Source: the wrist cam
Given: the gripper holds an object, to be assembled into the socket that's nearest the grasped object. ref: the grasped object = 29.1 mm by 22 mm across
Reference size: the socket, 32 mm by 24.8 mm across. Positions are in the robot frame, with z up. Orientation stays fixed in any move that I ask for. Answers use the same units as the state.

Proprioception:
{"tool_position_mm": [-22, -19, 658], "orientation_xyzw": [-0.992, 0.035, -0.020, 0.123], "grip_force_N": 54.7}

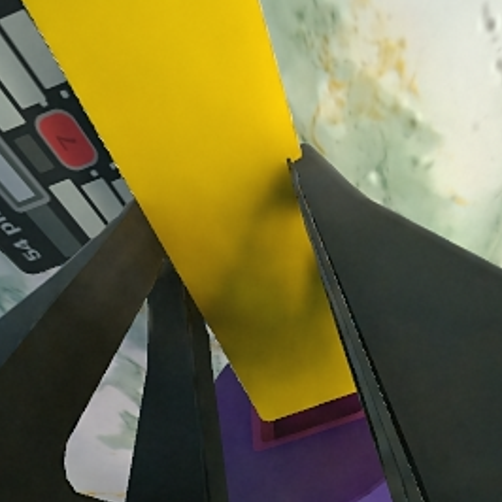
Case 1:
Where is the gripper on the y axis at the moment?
-19
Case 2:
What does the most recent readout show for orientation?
[-0.992, 0.035, -0.020, 0.123]
